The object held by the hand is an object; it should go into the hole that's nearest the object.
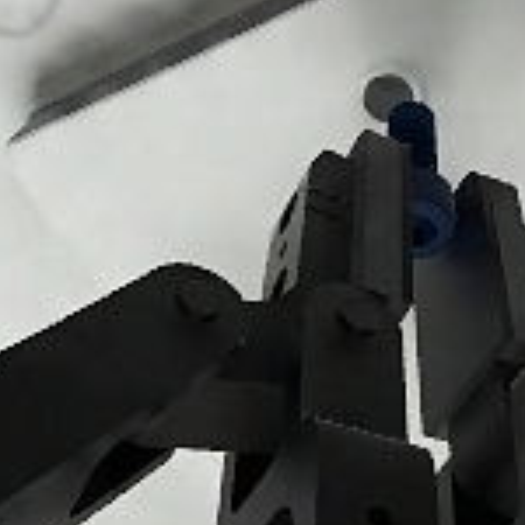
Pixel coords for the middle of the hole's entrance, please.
(388, 98)
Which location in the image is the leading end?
(411, 118)
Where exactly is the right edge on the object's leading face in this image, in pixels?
(434, 121)
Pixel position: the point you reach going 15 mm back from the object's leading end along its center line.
(412, 175)
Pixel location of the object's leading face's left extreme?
(387, 114)
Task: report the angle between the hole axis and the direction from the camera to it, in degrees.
22
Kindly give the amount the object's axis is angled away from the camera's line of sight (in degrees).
38
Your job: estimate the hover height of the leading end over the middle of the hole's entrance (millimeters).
7
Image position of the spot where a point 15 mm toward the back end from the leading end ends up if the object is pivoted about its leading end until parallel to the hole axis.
(404, 155)
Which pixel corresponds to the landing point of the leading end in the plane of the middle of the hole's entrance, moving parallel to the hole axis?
(413, 102)
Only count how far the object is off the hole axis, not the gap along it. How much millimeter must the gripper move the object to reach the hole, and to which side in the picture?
5 mm to the left
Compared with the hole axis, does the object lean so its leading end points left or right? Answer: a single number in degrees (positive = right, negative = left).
-7
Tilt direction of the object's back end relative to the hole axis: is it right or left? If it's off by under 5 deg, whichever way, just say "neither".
right
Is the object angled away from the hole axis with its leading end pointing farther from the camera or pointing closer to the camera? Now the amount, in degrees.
14 deg closer
